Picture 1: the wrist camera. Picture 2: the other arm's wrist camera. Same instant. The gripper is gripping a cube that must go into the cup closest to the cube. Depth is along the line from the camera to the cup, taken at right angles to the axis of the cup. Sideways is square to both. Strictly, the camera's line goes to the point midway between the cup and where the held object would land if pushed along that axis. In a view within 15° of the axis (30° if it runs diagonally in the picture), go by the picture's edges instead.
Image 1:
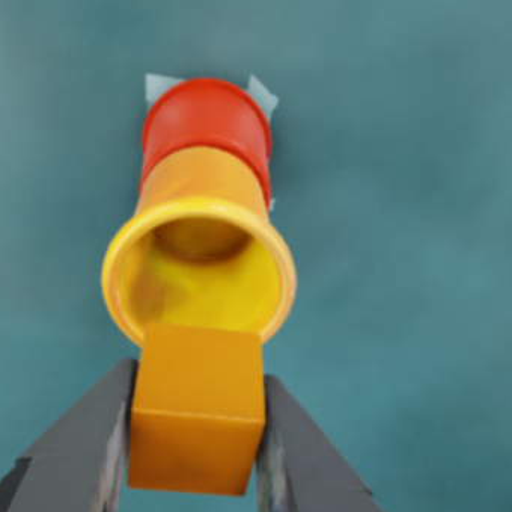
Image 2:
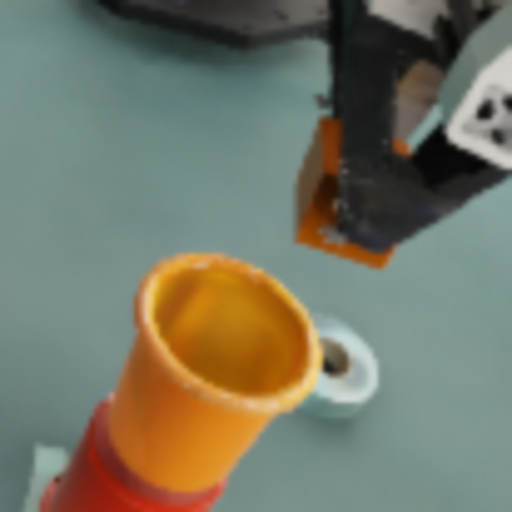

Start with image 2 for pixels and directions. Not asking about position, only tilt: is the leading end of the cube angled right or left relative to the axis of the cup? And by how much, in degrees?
5° right

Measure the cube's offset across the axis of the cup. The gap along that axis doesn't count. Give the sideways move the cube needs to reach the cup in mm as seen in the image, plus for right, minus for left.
-11.8 mm

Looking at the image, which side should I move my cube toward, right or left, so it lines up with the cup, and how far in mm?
Left, 11.8 mm
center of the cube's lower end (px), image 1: (198, 366)
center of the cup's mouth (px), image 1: (199, 292)
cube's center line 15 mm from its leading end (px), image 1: (195, 418)
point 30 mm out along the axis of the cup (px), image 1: (196, 355)
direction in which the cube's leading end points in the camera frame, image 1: [-0.02, -0.64, 0.77]
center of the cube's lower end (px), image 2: (338, 226)
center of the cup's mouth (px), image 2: (232, 324)
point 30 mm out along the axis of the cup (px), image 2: (268, 259)
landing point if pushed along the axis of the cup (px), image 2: (271, 337)
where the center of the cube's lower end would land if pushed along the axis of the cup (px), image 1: (202, 256)

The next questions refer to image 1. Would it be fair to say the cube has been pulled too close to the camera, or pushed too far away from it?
pulled

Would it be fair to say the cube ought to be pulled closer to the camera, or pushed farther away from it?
pushed
